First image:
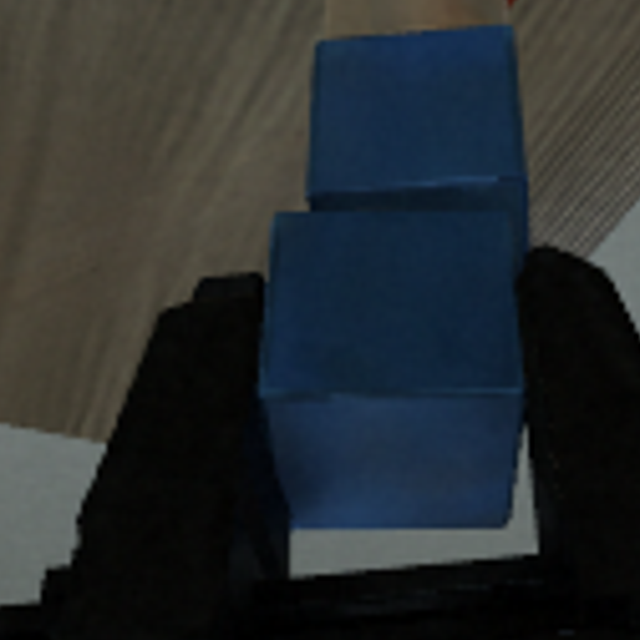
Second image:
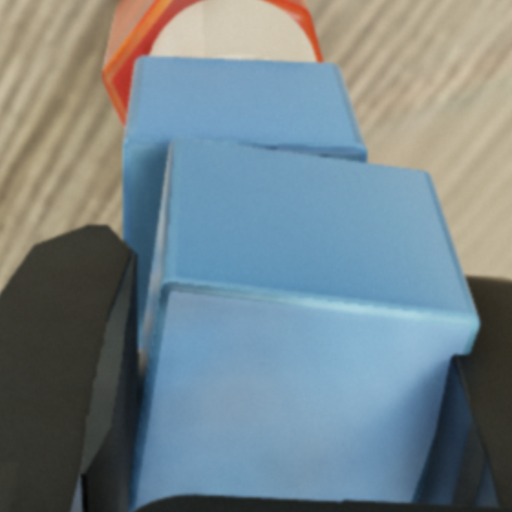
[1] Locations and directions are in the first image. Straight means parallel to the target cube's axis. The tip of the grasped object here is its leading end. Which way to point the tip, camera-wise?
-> Toward the camera.
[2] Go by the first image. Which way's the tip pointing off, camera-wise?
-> Away from the camera.
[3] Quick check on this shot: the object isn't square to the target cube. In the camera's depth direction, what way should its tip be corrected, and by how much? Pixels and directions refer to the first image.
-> Toward the camera, 4°
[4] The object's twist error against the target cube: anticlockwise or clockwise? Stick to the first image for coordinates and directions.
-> The twist error is clockwise.
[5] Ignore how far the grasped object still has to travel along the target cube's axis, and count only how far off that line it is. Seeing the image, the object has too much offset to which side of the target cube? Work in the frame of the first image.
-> The left
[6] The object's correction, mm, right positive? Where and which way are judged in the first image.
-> 4.5 mm
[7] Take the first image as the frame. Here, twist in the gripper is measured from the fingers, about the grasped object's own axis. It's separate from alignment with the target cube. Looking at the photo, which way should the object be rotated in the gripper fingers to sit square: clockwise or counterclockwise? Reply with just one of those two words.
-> counterclockwise
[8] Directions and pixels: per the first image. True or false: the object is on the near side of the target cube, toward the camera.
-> False
